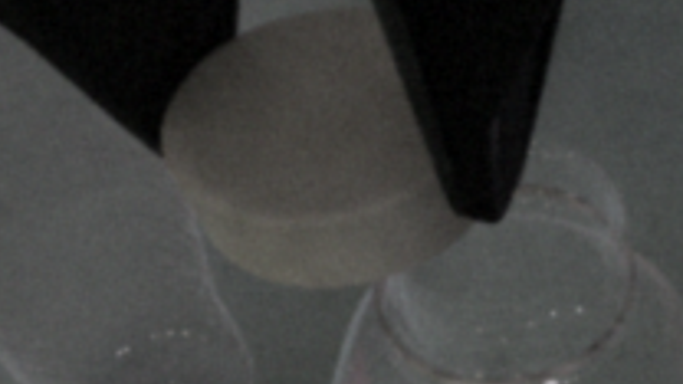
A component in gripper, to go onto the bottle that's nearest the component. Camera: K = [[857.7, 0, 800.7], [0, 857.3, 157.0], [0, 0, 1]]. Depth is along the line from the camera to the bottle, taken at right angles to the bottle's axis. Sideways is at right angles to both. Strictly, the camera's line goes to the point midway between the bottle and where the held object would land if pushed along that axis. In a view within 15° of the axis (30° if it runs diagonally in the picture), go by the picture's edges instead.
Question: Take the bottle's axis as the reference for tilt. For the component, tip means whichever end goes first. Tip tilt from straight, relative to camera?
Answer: 4° away from the camera.

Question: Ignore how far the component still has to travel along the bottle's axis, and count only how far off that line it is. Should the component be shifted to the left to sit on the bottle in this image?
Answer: No

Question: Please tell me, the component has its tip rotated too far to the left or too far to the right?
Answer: Too far to the right.

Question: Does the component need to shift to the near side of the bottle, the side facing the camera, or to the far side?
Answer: near

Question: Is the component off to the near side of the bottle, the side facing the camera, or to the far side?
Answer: far

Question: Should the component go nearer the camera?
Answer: Yes
